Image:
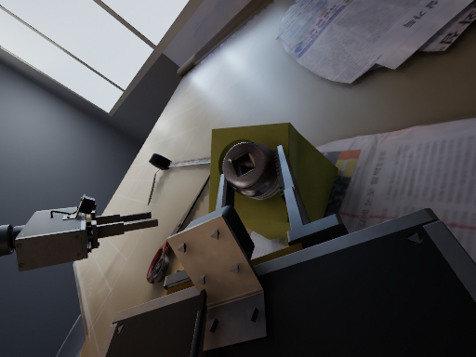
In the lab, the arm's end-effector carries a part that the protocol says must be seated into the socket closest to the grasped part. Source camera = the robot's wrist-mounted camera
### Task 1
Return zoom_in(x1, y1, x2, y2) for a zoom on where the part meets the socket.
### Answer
zoom_in(160, 80, 340, 260)
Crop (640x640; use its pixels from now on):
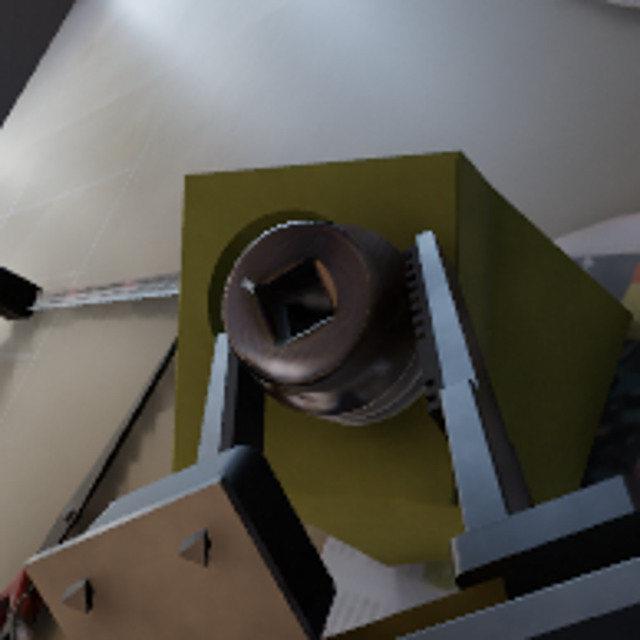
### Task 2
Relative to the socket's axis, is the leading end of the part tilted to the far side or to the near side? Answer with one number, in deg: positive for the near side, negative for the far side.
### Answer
+2.7
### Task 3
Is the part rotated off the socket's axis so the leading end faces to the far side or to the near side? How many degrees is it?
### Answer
near side, 2.7 degrees
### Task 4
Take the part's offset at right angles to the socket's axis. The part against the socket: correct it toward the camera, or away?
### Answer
away
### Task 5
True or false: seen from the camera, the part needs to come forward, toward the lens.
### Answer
False
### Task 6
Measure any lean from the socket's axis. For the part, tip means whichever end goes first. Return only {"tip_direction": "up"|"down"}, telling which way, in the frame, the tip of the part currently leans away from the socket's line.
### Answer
{"tip_direction": "down"}
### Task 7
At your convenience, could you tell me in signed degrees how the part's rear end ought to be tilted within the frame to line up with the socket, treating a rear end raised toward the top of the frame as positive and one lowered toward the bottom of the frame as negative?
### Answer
-4.5°
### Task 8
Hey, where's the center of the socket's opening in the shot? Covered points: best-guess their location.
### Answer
x=286, y=298
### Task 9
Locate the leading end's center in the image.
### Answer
x=359, y=335
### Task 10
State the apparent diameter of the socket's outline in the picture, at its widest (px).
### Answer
179 px
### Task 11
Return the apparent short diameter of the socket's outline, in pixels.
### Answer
162 px
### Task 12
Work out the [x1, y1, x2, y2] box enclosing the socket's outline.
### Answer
[207, 210, 372, 387]
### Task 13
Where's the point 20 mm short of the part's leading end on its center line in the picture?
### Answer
x=328, y=318
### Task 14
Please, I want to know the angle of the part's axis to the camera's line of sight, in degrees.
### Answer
23.1 degrees
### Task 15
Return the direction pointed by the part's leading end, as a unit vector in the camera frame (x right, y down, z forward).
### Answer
[0.43, 0.17, 0.89]
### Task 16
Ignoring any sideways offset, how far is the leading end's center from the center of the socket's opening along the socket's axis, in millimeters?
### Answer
2.5 mm
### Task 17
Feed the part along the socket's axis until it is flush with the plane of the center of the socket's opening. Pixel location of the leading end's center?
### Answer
x=363, y=336
